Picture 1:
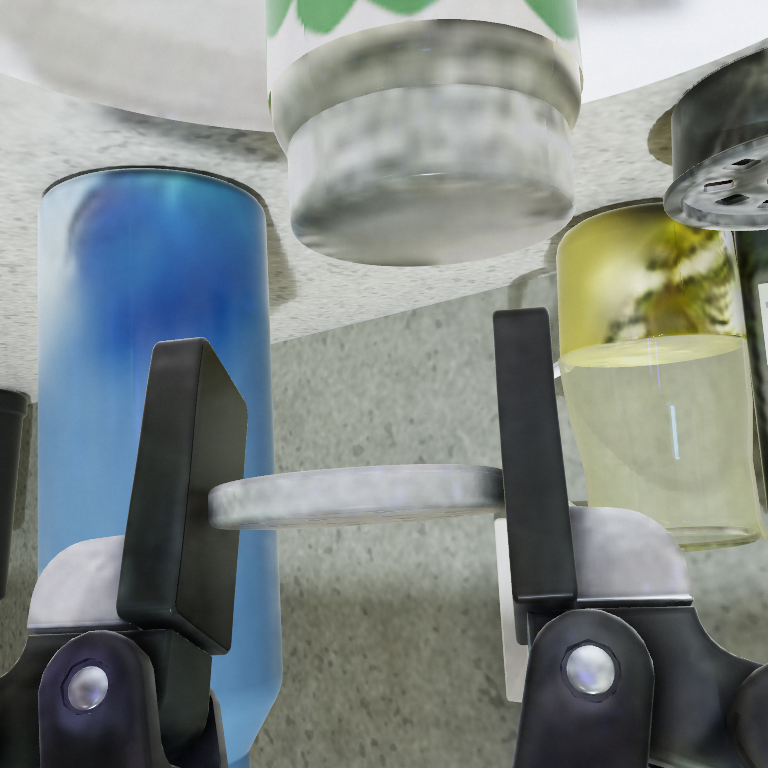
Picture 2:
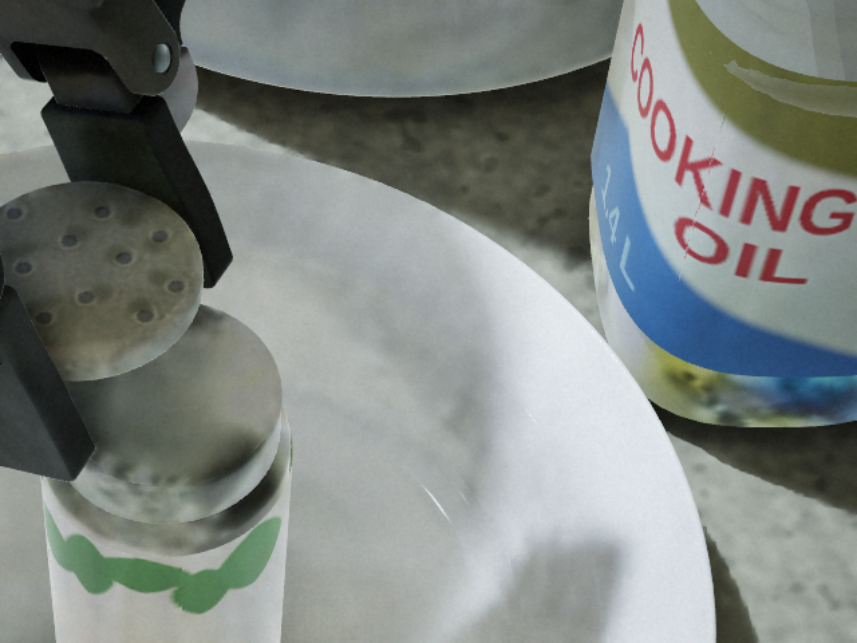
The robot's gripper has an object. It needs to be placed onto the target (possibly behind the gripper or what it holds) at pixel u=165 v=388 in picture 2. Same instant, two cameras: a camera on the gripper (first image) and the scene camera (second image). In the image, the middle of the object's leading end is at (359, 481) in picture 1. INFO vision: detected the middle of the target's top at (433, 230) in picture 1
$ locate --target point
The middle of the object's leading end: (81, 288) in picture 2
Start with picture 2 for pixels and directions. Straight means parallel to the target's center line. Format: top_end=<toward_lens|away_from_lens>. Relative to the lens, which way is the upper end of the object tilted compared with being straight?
top_end=away_from_lens
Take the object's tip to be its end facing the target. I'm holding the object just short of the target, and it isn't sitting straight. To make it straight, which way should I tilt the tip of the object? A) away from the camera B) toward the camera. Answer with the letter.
A
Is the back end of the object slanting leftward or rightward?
It slants leftward.
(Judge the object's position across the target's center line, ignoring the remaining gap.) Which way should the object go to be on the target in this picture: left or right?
right
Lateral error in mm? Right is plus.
-13.3 mm
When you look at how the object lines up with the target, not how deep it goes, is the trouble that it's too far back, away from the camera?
No
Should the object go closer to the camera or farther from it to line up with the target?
Farther
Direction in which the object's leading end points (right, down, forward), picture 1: [-0.06, -0.98, 0.20]
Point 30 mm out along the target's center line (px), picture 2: (164, 283)
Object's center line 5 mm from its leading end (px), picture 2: (79, 268)
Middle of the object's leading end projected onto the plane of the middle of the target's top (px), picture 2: (90, 414)
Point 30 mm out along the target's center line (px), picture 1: (446, 436)
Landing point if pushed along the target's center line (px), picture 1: (346, 218)
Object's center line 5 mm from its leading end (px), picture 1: (361, 519)
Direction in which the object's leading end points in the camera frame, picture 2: [-0.04, 0.63, 0.77]
